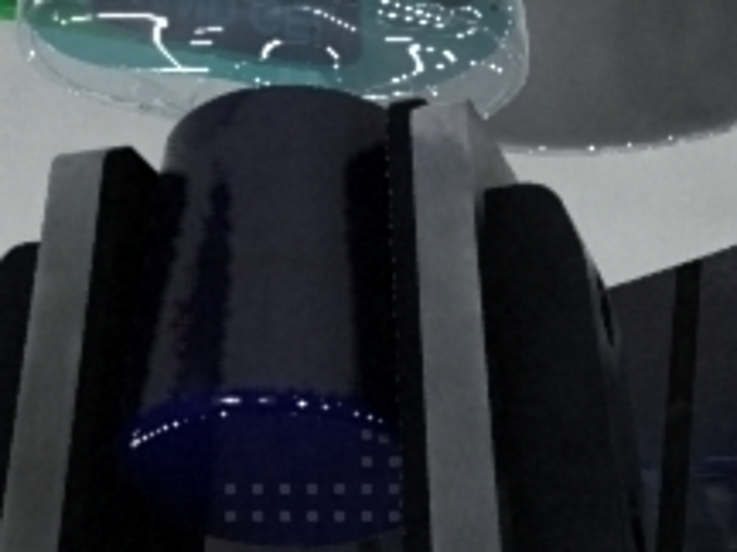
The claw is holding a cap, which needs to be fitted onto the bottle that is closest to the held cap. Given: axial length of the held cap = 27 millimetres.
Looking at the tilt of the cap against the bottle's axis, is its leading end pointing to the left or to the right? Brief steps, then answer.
Leading end at (296, 165)
20 mm back along its center line: (282, 393)
If it were straight, that would be at (299, 410)
The difference has a component of 17.0 px to the left
At about 12.88 px/mm, that's 17.0 / 12.88 = 1.3 mm
Its rear end leans asin(1.3 / 20) = 4° that way, so its leading end points to the right
=> Right

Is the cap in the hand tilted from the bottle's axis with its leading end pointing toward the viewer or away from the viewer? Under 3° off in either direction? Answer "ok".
Away

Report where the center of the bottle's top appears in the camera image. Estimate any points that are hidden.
(279, 104)

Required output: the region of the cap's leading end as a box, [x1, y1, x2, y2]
[163, 81, 431, 239]

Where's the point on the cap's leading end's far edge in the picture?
(295, 239)

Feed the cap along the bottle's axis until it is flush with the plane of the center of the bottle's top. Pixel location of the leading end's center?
(296, 102)

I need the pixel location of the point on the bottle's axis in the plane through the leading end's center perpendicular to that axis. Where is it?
(279, 167)

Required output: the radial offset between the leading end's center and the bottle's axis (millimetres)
1.6
